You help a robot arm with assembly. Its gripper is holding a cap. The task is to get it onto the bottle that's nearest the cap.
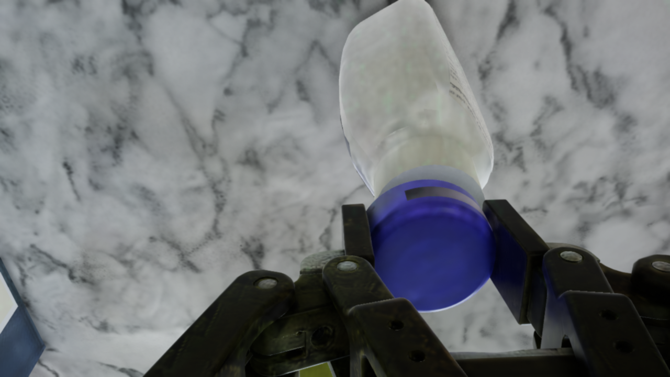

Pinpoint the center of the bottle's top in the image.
(429,210)
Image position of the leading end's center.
(420,232)
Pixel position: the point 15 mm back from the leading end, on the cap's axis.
(429,260)
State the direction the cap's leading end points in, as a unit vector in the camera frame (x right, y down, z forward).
[-0.03, -0.47, 0.88]
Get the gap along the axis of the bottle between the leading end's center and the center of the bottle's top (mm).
10.3 mm
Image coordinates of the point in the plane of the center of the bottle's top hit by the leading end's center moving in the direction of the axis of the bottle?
(418,213)
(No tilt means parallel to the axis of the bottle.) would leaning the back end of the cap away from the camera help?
yes
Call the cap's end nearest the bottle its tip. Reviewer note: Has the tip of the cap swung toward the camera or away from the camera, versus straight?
The tip has swung 5° away from the camera.
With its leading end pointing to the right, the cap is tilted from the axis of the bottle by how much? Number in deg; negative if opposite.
-5
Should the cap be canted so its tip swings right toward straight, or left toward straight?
Right
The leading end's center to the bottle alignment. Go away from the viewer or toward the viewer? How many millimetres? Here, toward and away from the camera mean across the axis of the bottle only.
toward, 0.4 mm
